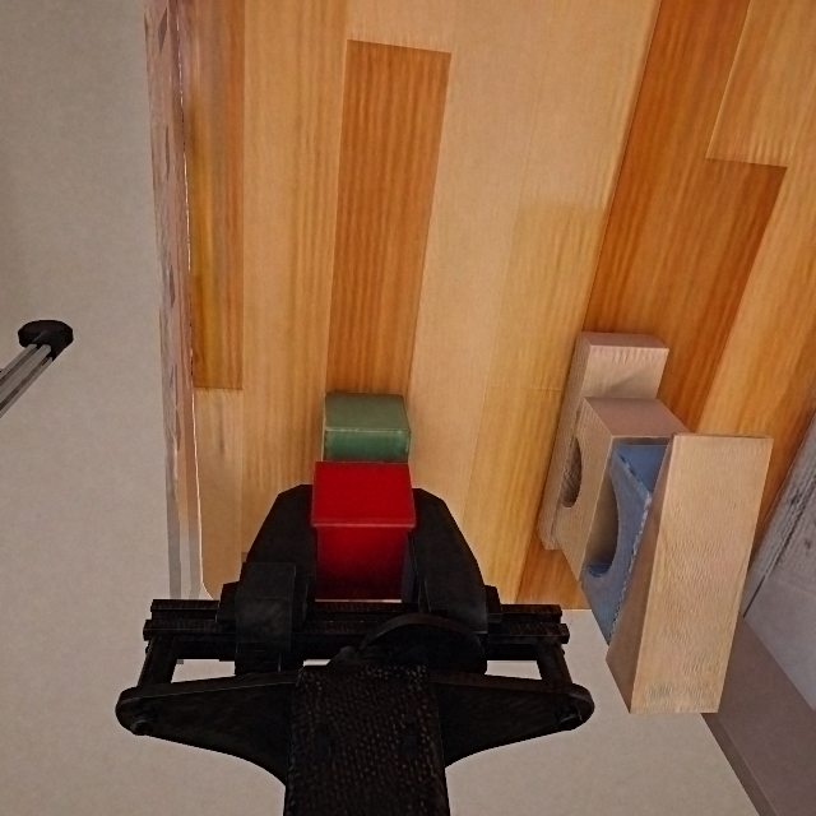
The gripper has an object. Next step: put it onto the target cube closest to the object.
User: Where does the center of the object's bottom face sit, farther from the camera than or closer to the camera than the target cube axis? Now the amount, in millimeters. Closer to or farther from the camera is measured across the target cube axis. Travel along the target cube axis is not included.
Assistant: closer, 2.4 mm

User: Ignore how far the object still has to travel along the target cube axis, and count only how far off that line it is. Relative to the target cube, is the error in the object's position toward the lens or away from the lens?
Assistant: Toward the lens

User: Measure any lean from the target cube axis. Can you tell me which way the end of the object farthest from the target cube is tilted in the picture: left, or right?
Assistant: Left

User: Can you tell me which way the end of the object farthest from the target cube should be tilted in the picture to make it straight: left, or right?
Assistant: Right

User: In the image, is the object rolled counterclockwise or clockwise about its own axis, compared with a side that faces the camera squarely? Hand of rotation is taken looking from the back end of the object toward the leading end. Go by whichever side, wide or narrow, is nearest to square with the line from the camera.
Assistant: clockwise

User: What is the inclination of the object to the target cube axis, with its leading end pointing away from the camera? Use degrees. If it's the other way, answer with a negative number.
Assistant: -3

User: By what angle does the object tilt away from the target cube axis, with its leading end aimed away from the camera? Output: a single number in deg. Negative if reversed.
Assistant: -3

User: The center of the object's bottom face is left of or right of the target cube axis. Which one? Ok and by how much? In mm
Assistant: left, 2.8 mm

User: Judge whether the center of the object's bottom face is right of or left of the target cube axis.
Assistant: left

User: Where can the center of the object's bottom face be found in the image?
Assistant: (359, 499)

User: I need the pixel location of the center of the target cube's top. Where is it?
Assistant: (365, 467)

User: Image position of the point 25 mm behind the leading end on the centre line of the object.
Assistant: (361, 554)

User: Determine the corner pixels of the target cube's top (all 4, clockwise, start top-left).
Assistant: (323, 427), (412, 430), (404, 505), (320, 503)

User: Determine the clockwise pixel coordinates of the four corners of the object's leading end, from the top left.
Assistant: (314, 458), (408, 460), (400, 536), (313, 535)

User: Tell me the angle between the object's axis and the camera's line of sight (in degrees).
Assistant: 38°

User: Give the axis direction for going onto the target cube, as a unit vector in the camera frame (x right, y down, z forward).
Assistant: [-0.11, -0.45, 0.89]

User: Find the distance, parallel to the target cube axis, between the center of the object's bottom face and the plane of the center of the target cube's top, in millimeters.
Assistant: 22.0 mm

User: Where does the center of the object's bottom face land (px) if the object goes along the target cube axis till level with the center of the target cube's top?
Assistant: (356, 462)

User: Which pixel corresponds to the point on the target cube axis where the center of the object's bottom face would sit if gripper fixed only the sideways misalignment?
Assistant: (368, 504)

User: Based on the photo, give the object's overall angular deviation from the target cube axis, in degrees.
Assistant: 4°
